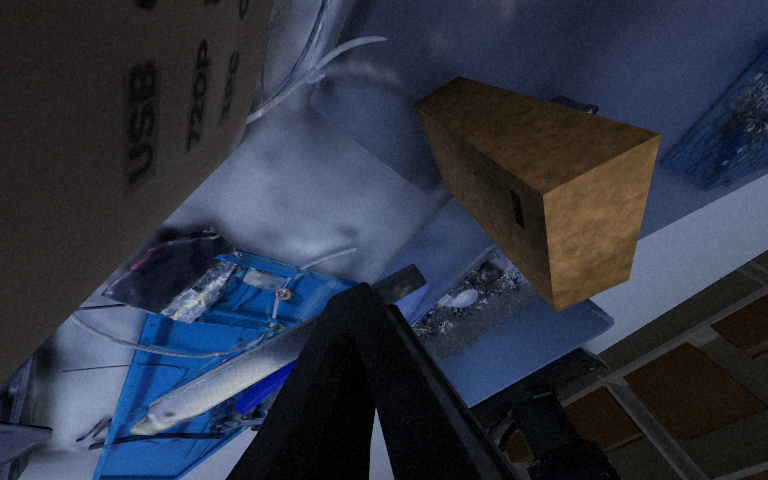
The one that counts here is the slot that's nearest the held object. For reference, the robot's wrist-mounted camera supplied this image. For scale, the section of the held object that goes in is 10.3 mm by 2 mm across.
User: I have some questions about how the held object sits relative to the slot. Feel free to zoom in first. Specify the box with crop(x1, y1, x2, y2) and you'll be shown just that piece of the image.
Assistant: crop(310, 160, 540, 390)
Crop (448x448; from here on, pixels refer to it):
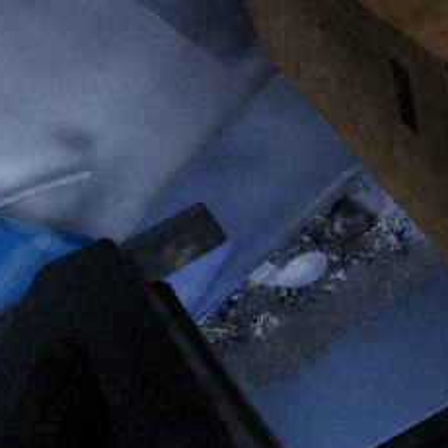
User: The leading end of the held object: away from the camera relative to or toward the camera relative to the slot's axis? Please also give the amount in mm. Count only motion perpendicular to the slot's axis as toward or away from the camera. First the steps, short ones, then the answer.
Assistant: Leading end at (216, 220), slot at (404, 99)
Gap along the axis ≈ 30.6 mm
Pushed straight in, it lands at (408, 123)
Its miss has a component of 10.0 px away from the camera
Scale that way ≈ 2.47 px/mm
Offset = 10.0 / 2.47 = 4.0 mm
So: 4.0 mm away
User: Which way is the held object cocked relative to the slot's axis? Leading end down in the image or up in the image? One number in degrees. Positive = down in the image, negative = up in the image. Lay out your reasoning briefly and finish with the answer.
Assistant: Leading end at (216, 220)
10 mm back along its center line: (159, 251)
If it were straight, that would be at (158, 250)
The difference has a component of 2.1 px down in the image
At about 6.62 px/mm, that's 2.1 / 6.62 = 0.3 mm
Its rear end leans asin(0.3 / 10) = 2° that way, so its leading end points up in the image
So: -2
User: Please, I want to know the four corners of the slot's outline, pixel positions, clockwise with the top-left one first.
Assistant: (388, 56), (408, 72), (420, 139), (401, 122)
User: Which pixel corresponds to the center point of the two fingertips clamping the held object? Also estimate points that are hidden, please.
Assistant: (110, 279)
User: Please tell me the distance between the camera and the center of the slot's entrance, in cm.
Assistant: 7.9 cm
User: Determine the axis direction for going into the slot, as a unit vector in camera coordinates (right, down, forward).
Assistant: [0.87, -0.47, -0.13]
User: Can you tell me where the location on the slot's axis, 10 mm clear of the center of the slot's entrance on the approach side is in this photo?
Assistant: (337, 134)
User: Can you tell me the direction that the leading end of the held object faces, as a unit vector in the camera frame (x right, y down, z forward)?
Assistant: [0.86, -0.50, -0.14]
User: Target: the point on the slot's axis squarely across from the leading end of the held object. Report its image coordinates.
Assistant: (205, 202)
